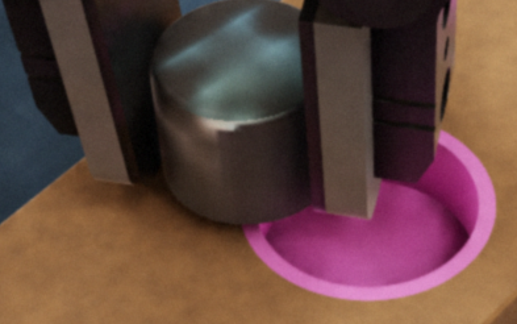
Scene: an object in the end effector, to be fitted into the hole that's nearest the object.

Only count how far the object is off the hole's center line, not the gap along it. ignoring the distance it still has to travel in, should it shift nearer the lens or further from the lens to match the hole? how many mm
nearer the lens, 5.9 mm
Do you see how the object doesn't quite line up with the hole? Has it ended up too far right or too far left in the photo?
It's ended up too far left.
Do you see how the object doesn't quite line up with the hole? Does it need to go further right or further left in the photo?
It needs to go further right.
